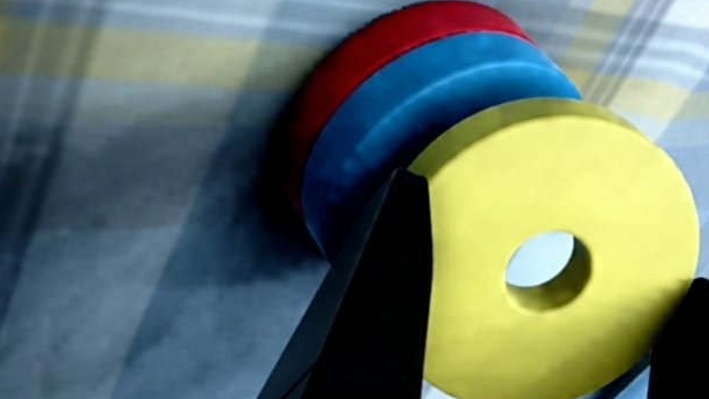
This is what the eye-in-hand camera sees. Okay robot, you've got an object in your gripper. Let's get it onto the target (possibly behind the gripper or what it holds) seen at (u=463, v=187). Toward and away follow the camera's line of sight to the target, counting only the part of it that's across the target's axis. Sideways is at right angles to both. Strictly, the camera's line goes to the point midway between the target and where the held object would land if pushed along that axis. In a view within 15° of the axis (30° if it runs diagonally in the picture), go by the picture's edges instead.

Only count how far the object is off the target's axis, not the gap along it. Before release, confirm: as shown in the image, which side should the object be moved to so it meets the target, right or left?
Left

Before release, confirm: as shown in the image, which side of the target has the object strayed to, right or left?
Right

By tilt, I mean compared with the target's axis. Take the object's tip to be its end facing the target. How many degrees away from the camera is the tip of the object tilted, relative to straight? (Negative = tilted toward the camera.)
26°

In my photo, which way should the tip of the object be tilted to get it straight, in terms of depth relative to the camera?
Toward the camera

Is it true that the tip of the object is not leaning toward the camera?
Yes

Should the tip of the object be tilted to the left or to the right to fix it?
The tip should be tilted to the left.
